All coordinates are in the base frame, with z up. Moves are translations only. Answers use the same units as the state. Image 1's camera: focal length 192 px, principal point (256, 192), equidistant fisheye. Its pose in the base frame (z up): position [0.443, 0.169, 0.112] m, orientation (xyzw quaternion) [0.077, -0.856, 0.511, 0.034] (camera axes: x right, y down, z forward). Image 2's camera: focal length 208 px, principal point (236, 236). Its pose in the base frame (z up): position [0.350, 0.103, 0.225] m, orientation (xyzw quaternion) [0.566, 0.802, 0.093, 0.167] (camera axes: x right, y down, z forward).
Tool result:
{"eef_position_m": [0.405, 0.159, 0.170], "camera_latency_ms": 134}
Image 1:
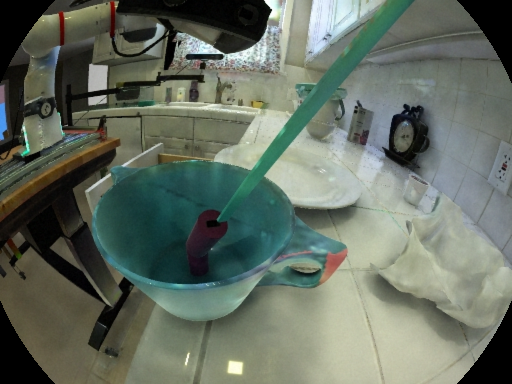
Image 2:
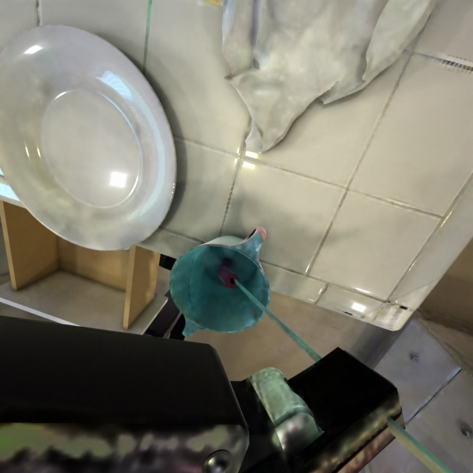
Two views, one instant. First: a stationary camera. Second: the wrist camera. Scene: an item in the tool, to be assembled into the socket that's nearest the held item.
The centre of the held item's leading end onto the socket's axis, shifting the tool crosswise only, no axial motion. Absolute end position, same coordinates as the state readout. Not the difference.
[0.407, 0.158, 0.171]
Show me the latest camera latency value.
134 ms
